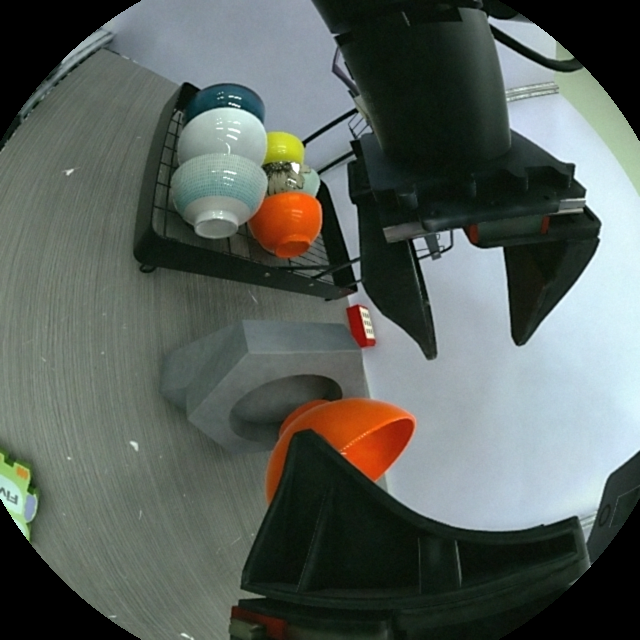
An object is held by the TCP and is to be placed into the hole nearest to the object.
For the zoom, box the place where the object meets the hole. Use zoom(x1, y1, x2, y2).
zoom(190, 290, 410, 510)
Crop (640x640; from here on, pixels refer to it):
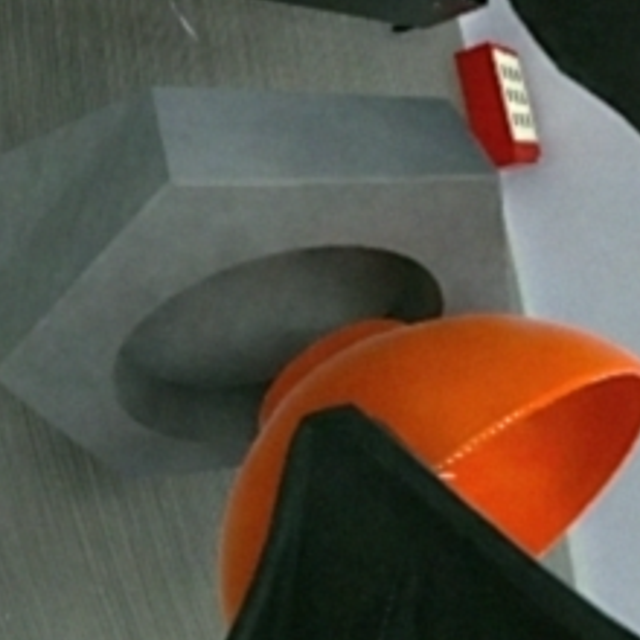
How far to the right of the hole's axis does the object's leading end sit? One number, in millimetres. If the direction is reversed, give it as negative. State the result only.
11.2
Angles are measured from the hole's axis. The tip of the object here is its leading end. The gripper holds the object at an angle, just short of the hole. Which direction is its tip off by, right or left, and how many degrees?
Left, 13 degrees
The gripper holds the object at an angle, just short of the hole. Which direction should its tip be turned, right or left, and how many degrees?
Right, 13 degrees
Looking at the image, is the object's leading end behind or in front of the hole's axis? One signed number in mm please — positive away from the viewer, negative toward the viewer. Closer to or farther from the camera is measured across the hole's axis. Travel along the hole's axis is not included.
12.3
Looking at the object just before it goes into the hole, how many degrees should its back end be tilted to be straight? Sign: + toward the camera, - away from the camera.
-5°
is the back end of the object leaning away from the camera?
no
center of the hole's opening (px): x=284, y=360
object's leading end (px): x=341, y=387
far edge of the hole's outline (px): x=313, y=426
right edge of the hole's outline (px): x=444, y=302
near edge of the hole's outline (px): x=243, y=261
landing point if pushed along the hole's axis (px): x=333, y=368
